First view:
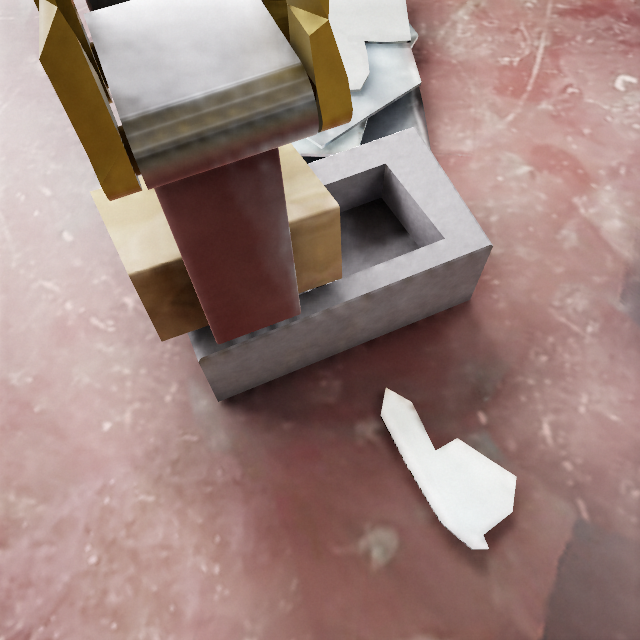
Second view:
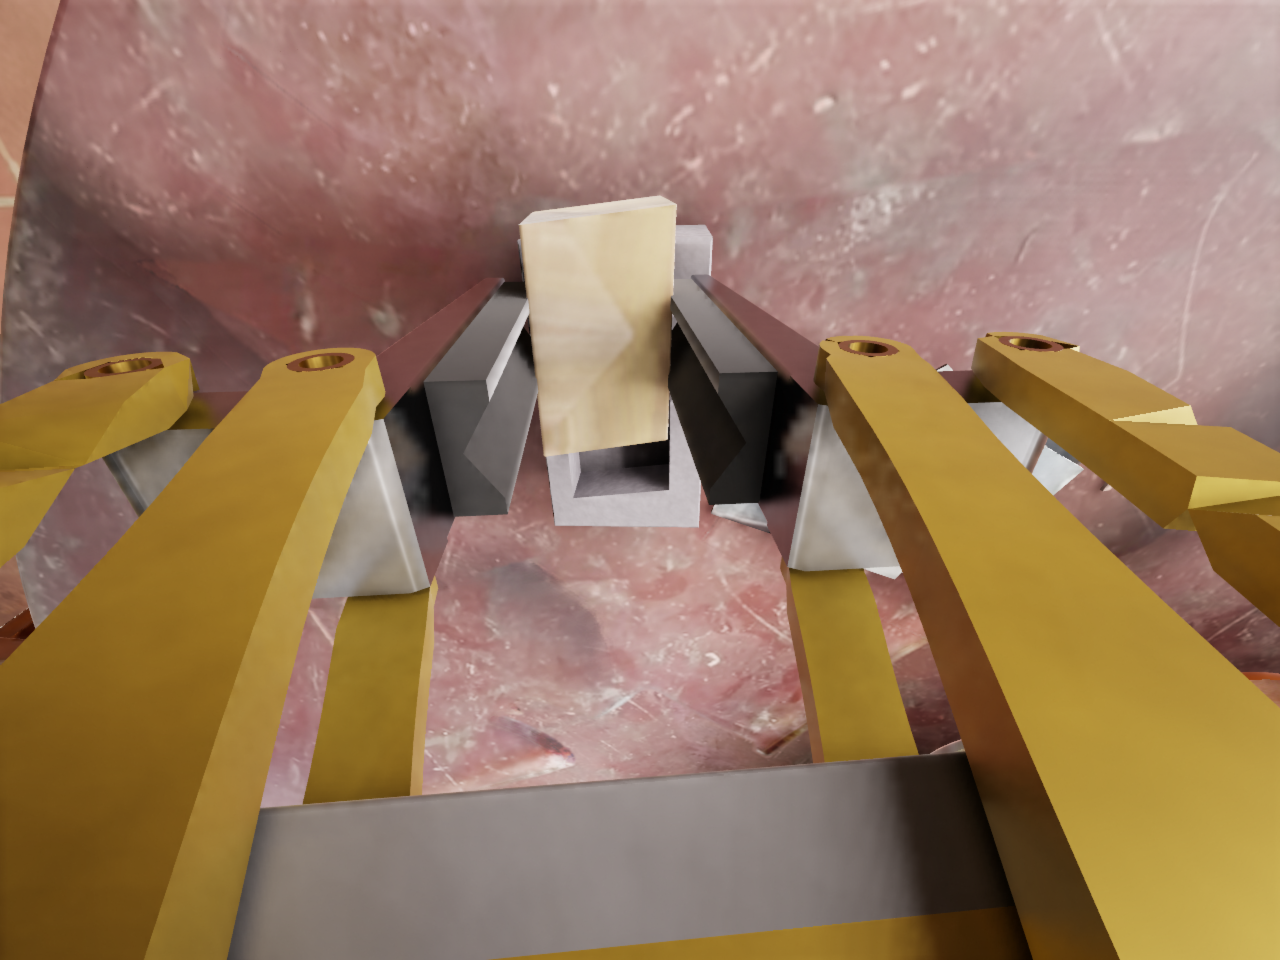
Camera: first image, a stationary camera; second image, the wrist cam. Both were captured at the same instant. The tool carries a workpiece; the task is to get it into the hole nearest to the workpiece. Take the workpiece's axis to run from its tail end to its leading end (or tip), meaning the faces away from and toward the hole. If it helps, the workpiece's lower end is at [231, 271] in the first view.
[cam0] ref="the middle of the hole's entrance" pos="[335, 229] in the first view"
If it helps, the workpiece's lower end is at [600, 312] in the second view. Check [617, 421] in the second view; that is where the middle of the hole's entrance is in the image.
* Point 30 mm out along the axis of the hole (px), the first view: [336, 159]
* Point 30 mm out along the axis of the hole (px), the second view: [606, 472]
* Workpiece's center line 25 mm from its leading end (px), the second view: [602, 340]
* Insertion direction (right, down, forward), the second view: [0.05, -0.52, 0.85]
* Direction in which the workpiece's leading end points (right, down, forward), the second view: [-0.08, -0.53, 0.85]
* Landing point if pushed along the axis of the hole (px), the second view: [601, 309]
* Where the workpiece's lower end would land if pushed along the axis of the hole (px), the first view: [232, 276]

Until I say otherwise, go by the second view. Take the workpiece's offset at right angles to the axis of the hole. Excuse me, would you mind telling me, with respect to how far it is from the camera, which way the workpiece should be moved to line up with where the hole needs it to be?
Farther from the camera

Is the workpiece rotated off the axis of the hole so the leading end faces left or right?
Left

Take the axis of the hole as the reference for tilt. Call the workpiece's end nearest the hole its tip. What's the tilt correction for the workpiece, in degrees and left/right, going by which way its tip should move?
7° right

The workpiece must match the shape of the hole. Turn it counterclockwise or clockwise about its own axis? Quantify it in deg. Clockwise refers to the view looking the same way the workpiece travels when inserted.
Counterclockwise, 1°
